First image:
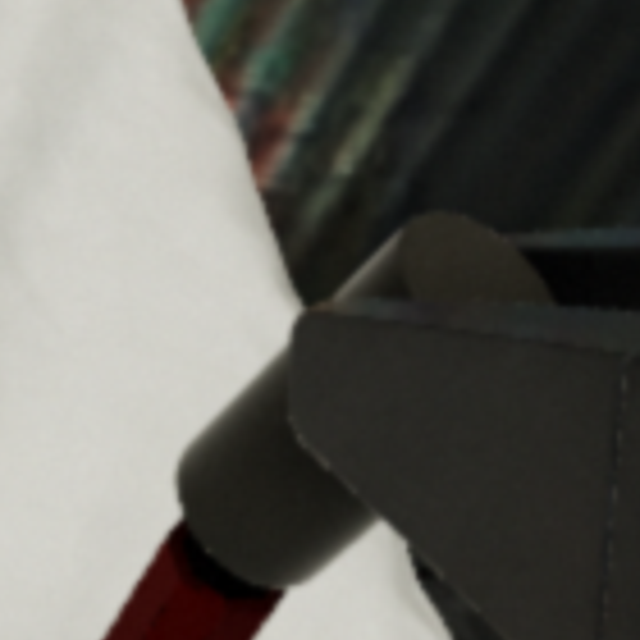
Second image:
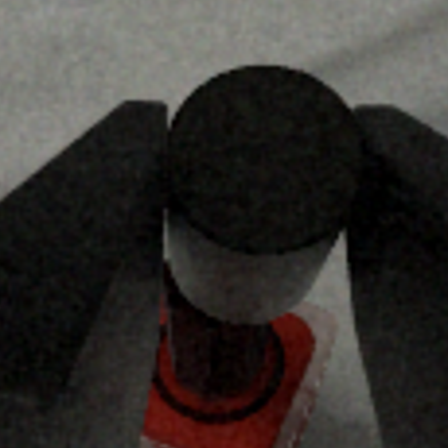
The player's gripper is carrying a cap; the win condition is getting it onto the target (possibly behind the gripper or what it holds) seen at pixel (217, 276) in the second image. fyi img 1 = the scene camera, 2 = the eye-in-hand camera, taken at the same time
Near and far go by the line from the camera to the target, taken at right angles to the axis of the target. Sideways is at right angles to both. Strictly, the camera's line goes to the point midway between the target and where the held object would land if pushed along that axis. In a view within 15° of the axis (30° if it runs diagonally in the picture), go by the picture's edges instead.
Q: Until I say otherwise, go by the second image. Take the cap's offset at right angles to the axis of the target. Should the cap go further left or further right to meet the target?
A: left
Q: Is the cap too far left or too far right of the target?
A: right
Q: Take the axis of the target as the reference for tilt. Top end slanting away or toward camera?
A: toward
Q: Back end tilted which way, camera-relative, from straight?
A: Toward the camera.
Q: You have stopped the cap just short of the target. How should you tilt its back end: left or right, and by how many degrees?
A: Left, 2°
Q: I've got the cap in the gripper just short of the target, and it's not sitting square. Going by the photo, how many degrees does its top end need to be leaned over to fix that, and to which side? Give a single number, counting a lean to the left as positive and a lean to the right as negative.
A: 2°
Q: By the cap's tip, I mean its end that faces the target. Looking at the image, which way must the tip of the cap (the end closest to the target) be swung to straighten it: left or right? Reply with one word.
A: right
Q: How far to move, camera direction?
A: 1.9 mm toward the camera.
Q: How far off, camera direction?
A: 1.9 mm too far from the camera.
